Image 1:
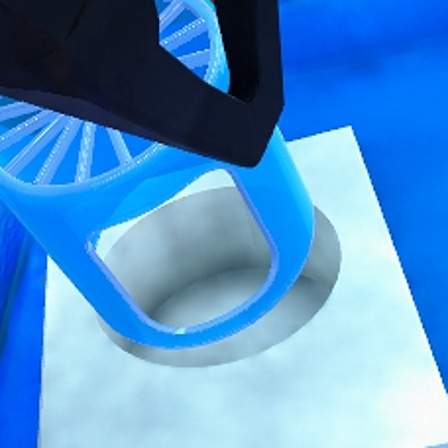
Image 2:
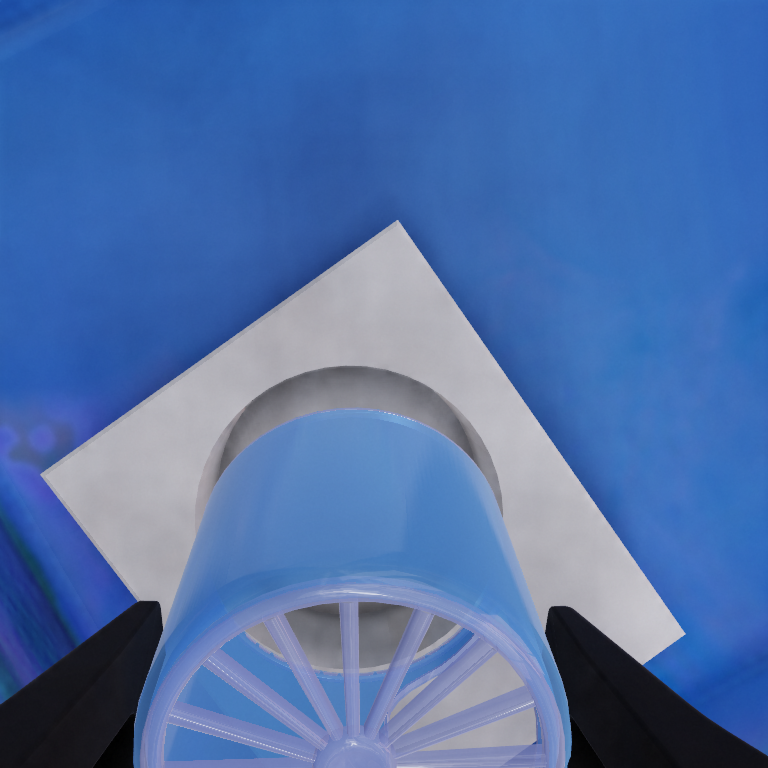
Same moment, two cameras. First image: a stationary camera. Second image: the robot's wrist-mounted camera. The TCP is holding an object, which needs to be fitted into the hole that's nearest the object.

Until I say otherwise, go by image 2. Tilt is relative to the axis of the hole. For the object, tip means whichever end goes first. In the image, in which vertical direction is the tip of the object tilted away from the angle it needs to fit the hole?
Up

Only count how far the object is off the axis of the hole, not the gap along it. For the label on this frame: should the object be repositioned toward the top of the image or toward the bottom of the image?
Top
